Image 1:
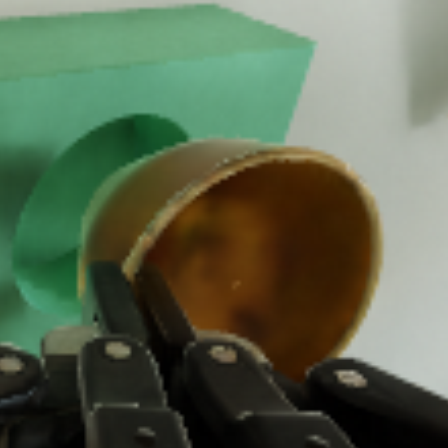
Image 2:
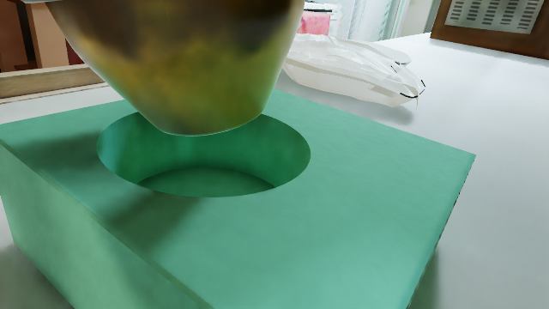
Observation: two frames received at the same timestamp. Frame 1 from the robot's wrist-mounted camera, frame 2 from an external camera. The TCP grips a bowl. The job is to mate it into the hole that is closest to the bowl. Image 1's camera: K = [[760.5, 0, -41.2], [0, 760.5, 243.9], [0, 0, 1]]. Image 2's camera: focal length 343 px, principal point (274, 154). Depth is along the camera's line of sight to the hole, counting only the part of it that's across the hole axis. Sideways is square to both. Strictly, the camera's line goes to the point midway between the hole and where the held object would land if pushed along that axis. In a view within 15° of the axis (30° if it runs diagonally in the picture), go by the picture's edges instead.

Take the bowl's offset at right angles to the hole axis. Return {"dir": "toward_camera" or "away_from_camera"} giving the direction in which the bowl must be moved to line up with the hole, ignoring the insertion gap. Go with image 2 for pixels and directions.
{"dir": "toward_camera"}
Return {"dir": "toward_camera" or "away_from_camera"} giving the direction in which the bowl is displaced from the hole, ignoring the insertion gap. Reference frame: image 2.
{"dir": "away_from_camera"}
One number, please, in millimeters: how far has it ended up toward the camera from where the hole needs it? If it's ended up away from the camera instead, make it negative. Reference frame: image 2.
-5 mm
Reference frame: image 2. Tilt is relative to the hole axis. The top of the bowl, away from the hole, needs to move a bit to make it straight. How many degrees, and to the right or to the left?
13° to the right
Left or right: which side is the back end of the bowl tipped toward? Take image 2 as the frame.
Left
